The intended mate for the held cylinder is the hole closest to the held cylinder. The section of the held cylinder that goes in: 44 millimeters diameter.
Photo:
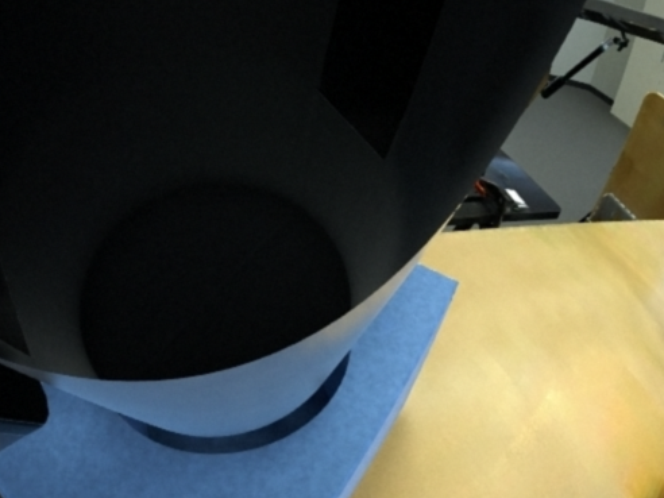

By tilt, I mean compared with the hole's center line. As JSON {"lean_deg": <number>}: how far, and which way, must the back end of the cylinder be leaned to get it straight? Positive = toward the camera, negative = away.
{"lean_deg": -21}

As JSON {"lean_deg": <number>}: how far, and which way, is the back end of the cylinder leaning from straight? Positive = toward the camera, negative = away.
{"lean_deg": 21}
